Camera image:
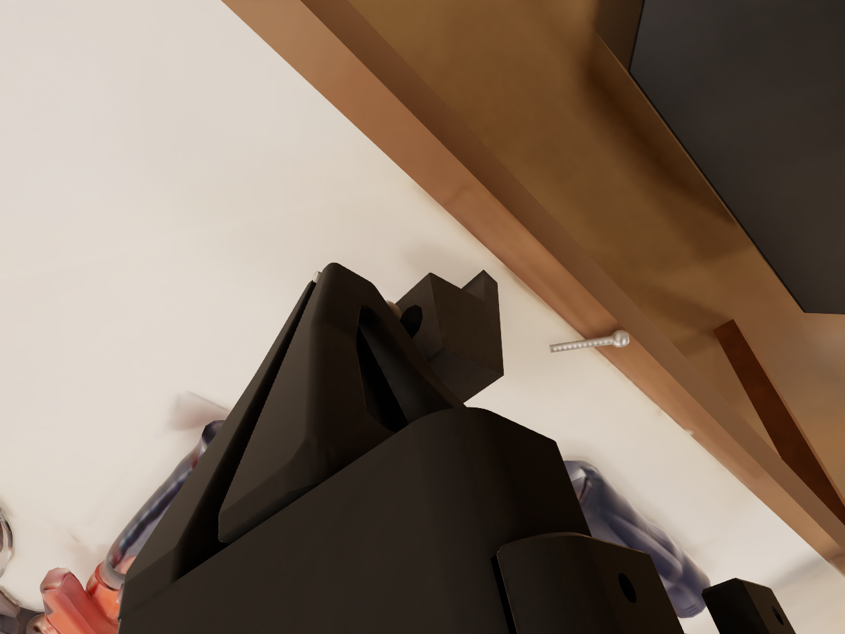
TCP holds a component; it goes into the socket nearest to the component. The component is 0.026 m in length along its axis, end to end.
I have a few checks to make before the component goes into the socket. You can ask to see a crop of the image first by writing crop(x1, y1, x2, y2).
crop(350, 260, 450, 360)
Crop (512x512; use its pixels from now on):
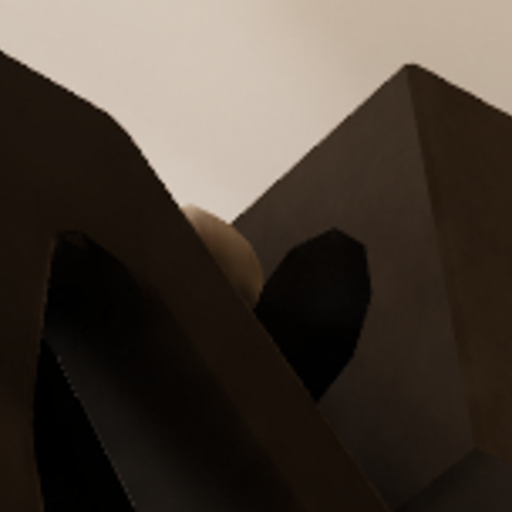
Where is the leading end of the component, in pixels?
[240, 294]
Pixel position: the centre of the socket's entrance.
[302, 326]
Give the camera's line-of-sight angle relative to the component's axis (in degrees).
59 degrees
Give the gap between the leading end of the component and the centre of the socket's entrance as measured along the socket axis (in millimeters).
2.5 mm
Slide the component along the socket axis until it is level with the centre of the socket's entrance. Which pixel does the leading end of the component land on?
[276, 311]
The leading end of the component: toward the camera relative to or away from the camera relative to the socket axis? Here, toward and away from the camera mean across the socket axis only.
Away
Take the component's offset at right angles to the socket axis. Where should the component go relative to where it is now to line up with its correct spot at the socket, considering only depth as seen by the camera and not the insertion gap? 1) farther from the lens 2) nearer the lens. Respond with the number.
2
